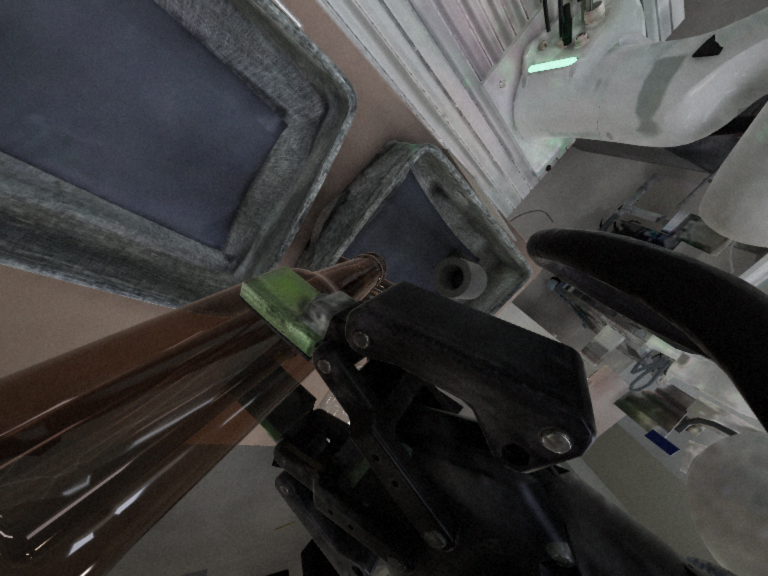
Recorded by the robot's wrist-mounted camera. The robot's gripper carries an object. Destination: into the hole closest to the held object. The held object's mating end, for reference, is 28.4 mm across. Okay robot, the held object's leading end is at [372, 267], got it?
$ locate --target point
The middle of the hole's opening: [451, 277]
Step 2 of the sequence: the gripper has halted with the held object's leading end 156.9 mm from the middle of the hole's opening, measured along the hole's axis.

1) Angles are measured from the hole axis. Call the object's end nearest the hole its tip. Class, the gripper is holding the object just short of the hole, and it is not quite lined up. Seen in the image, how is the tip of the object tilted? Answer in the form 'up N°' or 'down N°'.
up 21°

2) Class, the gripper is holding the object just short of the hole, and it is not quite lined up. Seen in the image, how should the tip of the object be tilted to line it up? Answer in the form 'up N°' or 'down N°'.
down 21°

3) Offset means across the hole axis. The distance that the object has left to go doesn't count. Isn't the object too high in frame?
No

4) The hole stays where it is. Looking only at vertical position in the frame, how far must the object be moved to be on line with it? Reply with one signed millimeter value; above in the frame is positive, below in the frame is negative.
+6 mm

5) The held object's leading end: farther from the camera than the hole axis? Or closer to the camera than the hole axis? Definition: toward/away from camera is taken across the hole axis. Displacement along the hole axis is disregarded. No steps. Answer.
Closer

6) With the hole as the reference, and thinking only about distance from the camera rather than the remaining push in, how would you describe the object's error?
Closer to the camera than the target

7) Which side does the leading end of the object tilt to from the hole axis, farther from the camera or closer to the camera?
Farther

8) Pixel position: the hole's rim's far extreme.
[439, 274]

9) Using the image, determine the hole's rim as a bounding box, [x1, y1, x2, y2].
[439, 264, 463, 290]

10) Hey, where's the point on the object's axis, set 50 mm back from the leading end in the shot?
[338, 289]

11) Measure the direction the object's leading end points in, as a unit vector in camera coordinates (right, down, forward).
[0.40, -0.35, 0.85]

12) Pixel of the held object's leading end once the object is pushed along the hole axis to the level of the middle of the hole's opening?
[456, 283]
